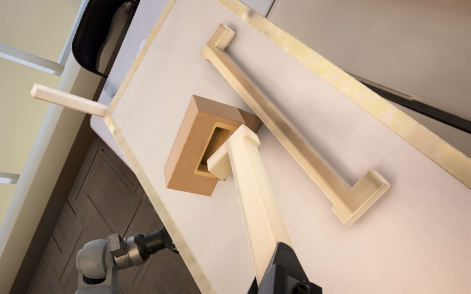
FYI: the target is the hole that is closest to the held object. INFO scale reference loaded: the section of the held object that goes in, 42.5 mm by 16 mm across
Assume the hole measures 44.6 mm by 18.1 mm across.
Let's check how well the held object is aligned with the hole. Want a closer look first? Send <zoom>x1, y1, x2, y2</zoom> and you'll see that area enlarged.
<zoom>120, 4, 410, 294</zoom>
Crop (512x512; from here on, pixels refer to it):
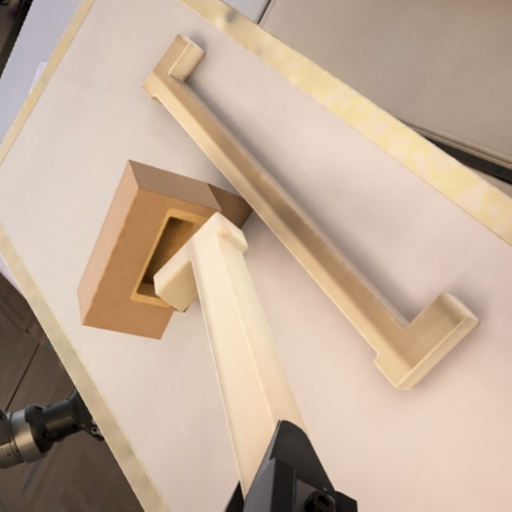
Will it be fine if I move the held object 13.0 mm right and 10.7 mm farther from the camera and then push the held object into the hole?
No. That move goes the wrong way. Swing the held object's tail end 5° right and 7° farther from the camera, pivoting on its leading end. Roll it 20° counterclockwise, as seen from its tail end. Shift the held object 13.0 mm left and 10.7 mm farther from the camera. Then push it straight in.
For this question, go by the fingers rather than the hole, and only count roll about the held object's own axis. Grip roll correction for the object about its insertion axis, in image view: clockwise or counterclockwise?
counterclockwise
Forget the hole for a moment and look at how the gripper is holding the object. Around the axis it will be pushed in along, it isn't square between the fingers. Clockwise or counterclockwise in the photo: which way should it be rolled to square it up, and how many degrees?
counterclockwise, 15 degrees
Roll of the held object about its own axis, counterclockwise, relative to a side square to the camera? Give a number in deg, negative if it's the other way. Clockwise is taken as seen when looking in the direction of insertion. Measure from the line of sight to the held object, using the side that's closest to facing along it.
35
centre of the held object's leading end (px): (197, 253)
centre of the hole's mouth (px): (169, 260)
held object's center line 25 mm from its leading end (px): (204, 281)
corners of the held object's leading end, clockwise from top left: (216, 209), (242, 231), (178, 295), (152, 276)
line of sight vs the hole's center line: 34°
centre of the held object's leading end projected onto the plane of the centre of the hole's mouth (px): (187, 232)
